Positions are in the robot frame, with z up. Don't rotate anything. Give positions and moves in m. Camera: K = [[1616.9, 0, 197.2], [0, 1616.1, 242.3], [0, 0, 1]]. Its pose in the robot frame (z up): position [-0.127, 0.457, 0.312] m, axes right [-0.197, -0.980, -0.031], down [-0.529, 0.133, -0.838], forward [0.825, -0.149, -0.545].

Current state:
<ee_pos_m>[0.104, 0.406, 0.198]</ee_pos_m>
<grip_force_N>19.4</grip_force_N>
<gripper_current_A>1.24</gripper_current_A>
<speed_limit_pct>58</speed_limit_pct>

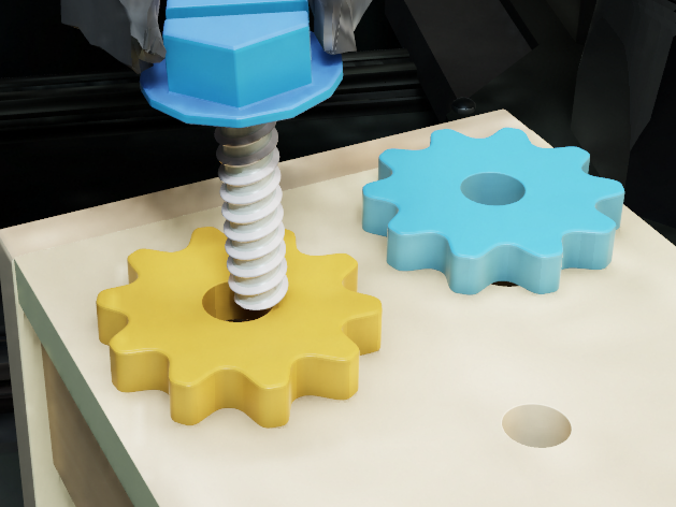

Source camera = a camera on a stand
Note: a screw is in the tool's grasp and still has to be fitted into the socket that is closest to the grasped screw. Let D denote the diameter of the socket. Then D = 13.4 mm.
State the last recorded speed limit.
58%
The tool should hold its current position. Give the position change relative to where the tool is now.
[0.000, 0.000, 0.000]
